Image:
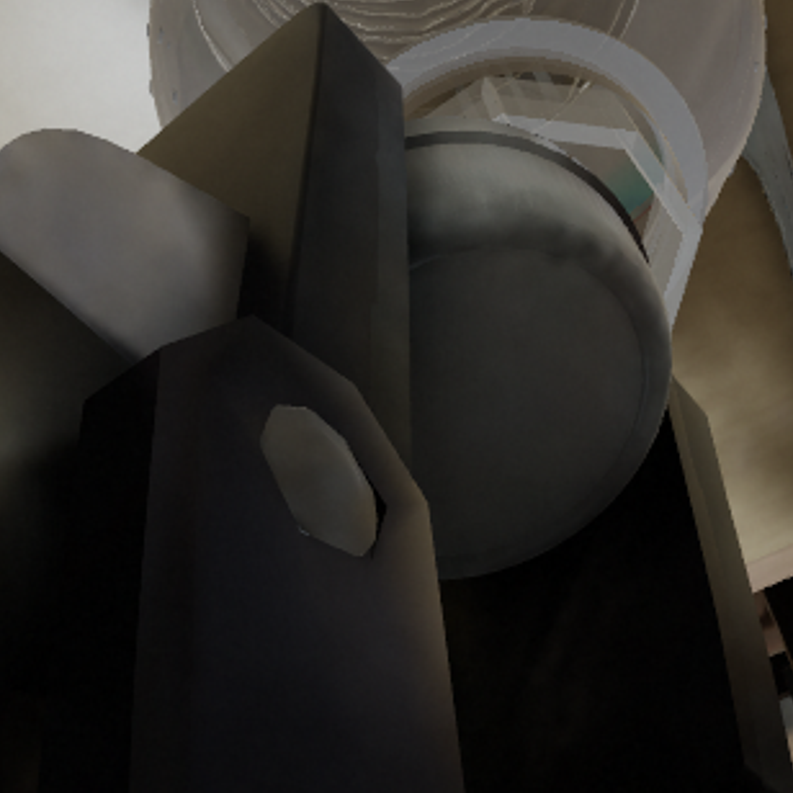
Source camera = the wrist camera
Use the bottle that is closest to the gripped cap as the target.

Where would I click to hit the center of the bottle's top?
(535, 271)
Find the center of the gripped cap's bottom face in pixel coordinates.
(427, 329)
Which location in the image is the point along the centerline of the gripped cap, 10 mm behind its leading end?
(470, 402)
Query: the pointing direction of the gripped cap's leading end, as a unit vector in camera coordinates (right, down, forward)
[-0.20, -0.42, 0.88]
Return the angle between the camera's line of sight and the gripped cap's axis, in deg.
30
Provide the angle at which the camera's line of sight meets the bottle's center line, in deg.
32
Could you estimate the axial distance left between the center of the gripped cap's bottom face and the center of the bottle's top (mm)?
5.1
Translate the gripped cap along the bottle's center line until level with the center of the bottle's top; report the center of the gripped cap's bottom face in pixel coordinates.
(420, 290)
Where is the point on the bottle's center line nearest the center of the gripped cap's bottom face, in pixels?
(548, 309)
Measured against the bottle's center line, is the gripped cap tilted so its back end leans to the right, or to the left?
right
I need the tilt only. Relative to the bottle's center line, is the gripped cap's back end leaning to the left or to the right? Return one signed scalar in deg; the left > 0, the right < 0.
-10
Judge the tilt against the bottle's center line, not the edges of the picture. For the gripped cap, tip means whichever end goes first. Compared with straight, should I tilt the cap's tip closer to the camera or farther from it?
Closer to the camera.
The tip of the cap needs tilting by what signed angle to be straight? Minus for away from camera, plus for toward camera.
+4°
